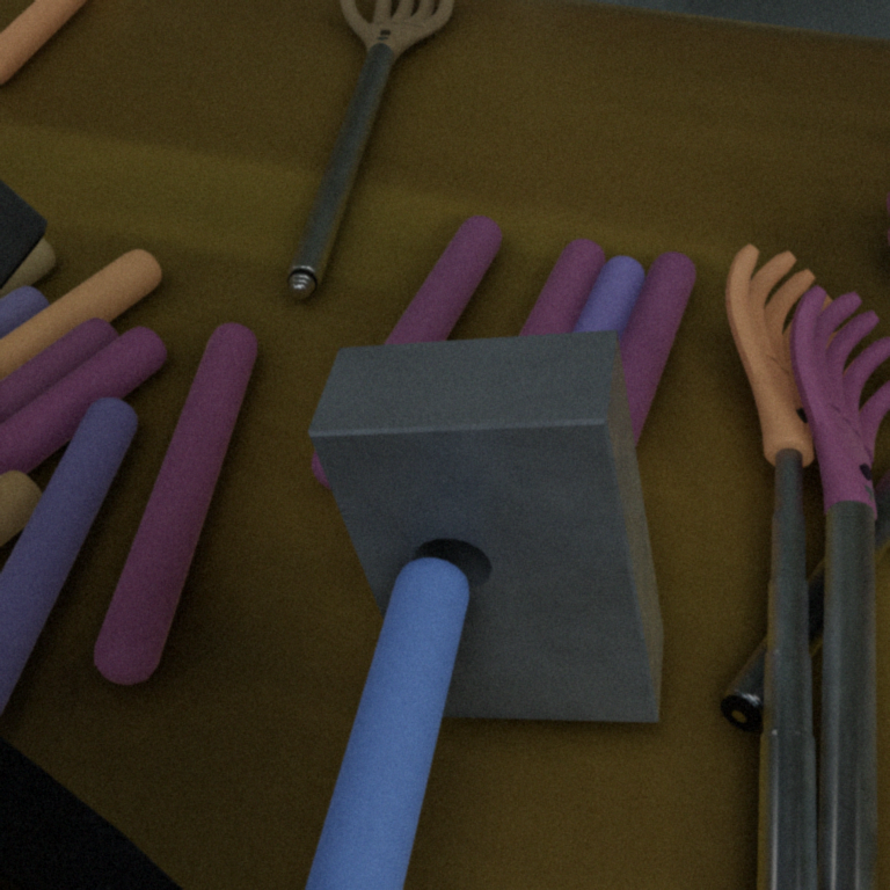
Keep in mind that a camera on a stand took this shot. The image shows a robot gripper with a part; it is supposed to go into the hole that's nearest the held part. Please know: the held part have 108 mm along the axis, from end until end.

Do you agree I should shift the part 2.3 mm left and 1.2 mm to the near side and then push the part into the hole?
Not yet. That move goes the wrong way. Move the part 2.3 mm right and 1.2 mm to the near side. Then slide it straight in.
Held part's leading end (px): [435, 577]
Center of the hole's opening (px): [452, 564]
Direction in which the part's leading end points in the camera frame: [0.19, -0.68, 0.71]
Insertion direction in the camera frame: [0.18, -0.69, 0.70]
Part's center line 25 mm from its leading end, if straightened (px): [406, 701]
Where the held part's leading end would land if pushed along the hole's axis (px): [438, 566]
